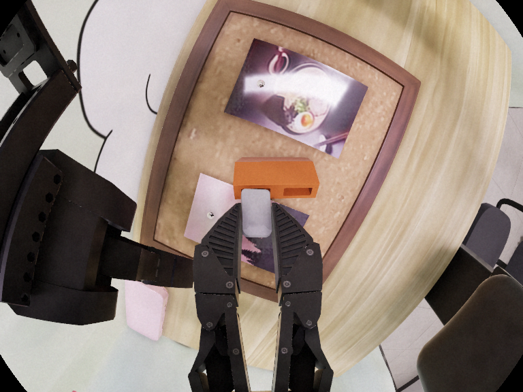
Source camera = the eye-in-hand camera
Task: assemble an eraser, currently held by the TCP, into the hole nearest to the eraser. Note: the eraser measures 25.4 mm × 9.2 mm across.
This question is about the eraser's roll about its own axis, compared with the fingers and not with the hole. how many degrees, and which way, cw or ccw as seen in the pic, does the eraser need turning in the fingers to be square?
8° ccw

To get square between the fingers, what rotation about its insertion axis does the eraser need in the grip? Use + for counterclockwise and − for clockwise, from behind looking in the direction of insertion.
8°

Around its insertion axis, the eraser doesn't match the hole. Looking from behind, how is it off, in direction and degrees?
Clockwise by 8°

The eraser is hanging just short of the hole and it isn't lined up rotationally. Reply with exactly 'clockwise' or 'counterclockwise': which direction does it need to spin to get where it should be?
counterclockwise

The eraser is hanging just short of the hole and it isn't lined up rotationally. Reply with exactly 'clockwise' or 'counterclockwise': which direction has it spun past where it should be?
clockwise

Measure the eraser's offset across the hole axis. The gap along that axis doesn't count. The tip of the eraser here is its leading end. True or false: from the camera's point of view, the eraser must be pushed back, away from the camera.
True

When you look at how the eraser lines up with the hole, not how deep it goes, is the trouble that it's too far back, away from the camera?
No

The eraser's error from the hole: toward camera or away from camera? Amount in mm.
Toward camera, 6 mm.

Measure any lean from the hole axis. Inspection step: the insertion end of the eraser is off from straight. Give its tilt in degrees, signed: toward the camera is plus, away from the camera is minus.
8°

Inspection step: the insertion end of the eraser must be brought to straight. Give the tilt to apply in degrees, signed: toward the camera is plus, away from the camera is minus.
-8°
